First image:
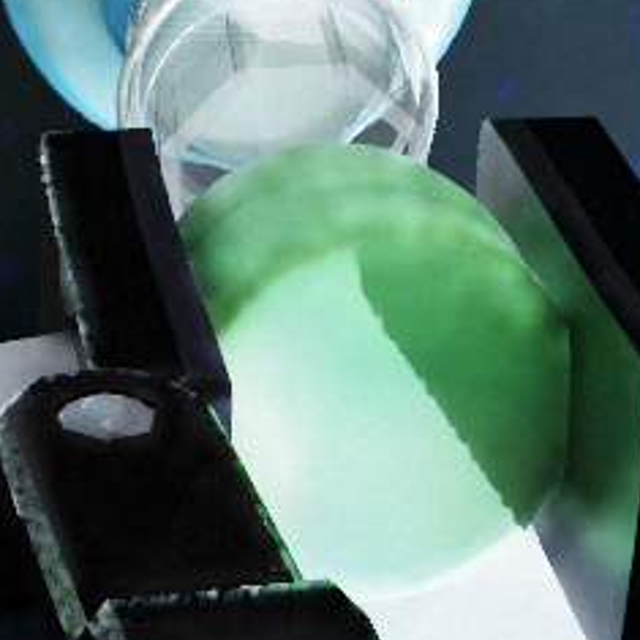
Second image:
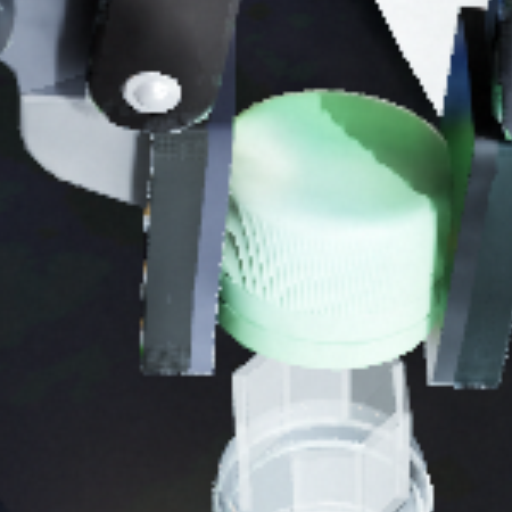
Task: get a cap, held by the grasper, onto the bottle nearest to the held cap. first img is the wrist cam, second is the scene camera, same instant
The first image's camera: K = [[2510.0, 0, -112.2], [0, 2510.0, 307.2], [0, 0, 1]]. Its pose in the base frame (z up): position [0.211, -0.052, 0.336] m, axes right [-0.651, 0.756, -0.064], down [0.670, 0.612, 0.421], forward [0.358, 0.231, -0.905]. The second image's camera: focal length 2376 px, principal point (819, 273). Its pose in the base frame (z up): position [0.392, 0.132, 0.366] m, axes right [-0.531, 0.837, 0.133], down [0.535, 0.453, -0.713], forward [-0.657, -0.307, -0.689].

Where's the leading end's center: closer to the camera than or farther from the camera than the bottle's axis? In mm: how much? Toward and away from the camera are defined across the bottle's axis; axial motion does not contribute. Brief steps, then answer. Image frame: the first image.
The first image: leading end at (322, 319), bottle at (294, 190)
The second image: leading end at (324, 294), bottle at (321, 394)
Let g be the gap along the axis, d the offset away from the first image's camera, and s the offset to the right in the first image
s ≈ 0.0 mm
In the first image it looks 8.9 mm out along the axis: 0.39 g + 0.92 d = 8.9
In the second image it looks 10.8 mm out along the axis: 0.68 g - 0.71 d + 0.18 s = 10.8
Solving: g = 18.0 mm, d = 2.0 mm
Answer: farther, 2.0 mm
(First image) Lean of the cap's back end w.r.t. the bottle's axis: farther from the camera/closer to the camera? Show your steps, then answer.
Leading end at (322, 319)
10 mm back along its center line: (352, 371)
If it were straight, that would be at (336, 385)
The difference has a component of 9.9 px closer to the camera
At about 13.95 px/mm, that's 9.9 / 13.95 = 0.7 mm
Its back end leans asin(0.7 / 10) = 4° that way, so its leading end points farther from the camera
Answer: closer
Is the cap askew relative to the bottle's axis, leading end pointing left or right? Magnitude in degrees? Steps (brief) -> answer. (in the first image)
Leading end at (322, 319)
10 mm back along its center line: (352, 371)
If it were straight, that would be at (336, 385)
The difference has a component of 18.2 px right
At about 15.88 px/mm, that's 18.2 / 15.88 = 1.1 mm
Its back end leans asin(1.1 / 10) = 6° that way, so its leading end points left
Answer: left, 6 deg
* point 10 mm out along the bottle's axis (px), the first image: (306, 244)
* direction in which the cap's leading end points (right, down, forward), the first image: [-0.03, -0.33, 0.94]
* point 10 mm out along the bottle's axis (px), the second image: (320, 333)
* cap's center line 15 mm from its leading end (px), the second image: (336, 183)
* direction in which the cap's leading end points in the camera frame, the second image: [-0.21, 0.78, 0.60]
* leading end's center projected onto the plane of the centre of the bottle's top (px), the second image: (325, 407)
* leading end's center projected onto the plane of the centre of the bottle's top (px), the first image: (299, 215)
